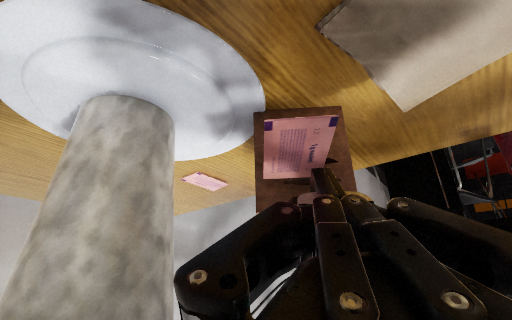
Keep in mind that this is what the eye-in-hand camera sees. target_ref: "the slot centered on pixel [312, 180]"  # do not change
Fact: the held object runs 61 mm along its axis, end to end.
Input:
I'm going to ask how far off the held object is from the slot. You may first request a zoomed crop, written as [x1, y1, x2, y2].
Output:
[190, 80, 340, 230]
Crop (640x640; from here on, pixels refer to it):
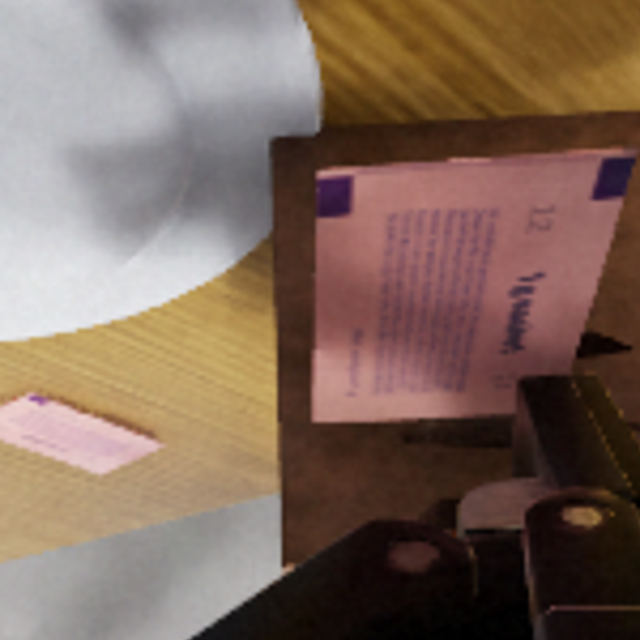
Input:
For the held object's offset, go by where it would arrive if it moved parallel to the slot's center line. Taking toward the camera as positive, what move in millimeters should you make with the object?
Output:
-9.4 mm
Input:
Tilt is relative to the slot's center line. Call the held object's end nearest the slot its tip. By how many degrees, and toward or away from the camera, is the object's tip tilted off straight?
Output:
4.6 degrees, toward the camera.
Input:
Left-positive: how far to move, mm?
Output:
-13.1 mm
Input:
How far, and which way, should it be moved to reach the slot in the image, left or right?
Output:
13.1 mm right
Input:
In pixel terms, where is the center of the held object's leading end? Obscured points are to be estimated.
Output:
[435, 417]
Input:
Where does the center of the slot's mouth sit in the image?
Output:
[523, 430]
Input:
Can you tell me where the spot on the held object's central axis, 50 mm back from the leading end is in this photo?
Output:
[470, 220]
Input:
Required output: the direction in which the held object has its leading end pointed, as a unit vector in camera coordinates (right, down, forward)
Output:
[0.04, 0.48, 0.87]
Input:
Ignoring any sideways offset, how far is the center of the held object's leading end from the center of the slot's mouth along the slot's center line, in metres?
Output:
0.0189 m
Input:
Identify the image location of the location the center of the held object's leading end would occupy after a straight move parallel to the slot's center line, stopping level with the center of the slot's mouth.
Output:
[427, 459]
